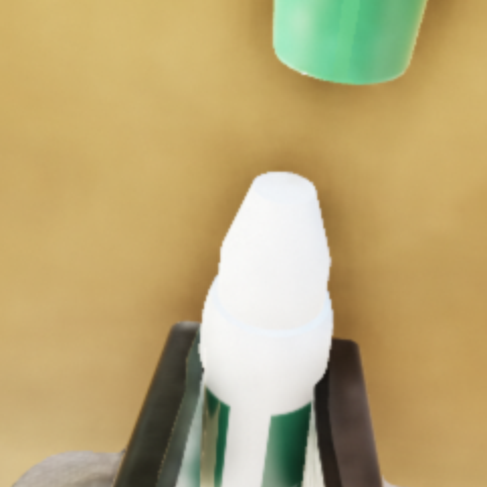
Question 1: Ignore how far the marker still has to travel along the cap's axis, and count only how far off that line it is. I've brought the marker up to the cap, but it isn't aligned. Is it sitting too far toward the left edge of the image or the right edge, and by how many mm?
The left edge, 4.6 mm
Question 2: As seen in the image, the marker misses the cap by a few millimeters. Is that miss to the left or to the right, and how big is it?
To the left, 4.6 mm
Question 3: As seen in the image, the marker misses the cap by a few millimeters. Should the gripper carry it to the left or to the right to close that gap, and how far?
To the right, 4.6 mm
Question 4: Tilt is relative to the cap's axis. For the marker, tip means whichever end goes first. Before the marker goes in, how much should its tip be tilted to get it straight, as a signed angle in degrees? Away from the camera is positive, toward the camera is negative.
-4°
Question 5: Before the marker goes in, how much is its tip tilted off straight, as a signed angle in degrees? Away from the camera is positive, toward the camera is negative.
+4°
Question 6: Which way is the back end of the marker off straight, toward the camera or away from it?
Toward the camera, by 4°.
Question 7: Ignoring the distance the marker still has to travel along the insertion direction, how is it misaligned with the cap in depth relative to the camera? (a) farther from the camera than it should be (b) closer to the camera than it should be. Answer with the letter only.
b
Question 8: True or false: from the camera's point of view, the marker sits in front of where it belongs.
True
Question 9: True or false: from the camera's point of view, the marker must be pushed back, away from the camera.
True
